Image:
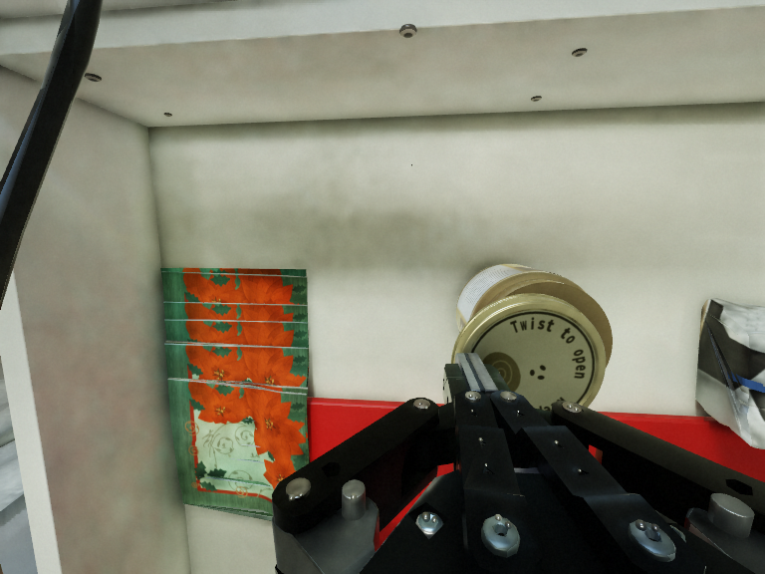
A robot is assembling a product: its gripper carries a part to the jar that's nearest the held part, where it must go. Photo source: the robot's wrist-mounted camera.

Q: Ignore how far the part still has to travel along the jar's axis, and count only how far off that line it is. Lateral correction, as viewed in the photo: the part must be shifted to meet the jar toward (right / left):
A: Right
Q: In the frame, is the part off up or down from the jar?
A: down
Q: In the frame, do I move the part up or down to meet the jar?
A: up
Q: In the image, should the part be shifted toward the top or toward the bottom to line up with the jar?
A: Toward the top
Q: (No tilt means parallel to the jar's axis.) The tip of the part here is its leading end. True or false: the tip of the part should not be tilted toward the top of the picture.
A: True
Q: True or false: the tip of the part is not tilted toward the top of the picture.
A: False
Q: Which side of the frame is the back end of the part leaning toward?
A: Right
